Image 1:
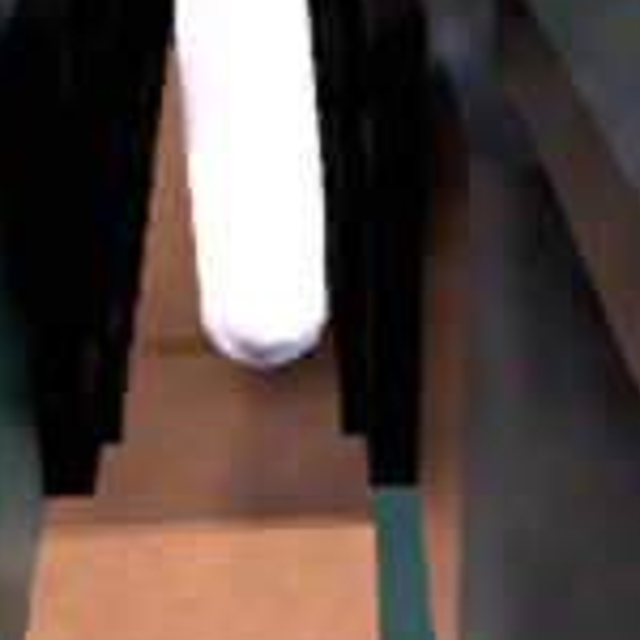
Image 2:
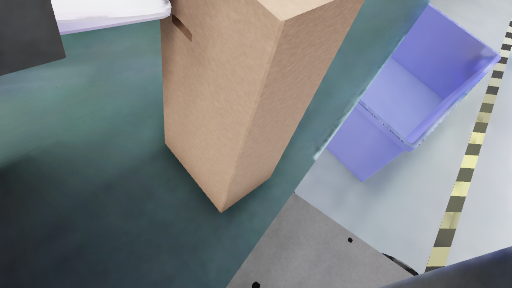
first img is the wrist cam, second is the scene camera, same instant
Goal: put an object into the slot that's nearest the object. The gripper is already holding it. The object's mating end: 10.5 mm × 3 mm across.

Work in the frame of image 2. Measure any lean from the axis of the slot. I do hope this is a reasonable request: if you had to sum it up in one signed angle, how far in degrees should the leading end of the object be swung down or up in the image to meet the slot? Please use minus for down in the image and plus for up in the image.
+8.2°
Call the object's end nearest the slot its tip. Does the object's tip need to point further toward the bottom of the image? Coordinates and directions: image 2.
No
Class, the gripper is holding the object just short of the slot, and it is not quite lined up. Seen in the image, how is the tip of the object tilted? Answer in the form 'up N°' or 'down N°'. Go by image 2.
down 8.2°
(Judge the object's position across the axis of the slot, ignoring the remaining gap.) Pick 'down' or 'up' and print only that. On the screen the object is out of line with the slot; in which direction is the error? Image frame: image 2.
up
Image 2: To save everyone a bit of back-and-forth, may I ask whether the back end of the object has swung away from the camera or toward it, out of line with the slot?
Toward
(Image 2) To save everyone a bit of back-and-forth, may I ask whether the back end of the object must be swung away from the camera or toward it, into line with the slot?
Away
